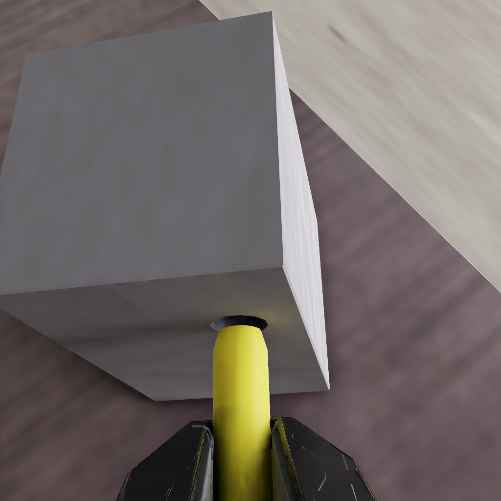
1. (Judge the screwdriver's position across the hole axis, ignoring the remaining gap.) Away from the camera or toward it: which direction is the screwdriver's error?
Toward the camera.
